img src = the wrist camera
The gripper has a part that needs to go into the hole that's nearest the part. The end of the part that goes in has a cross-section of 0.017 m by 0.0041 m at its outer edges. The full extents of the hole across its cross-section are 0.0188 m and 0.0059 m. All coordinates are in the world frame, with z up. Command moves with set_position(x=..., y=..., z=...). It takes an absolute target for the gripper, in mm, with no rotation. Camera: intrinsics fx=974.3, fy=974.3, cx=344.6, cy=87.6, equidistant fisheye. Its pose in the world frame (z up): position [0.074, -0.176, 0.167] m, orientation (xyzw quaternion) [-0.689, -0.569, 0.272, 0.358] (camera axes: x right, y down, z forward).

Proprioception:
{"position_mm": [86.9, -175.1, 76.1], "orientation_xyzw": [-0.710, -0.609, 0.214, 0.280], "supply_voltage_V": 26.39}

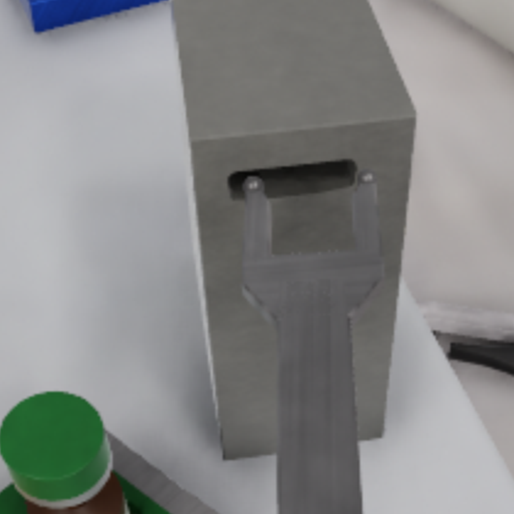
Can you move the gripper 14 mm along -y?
set_position(x=86.9, y=-189.1, z=76.1)
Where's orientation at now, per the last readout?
[-0.710, -0.609, 0.214, 0.280]
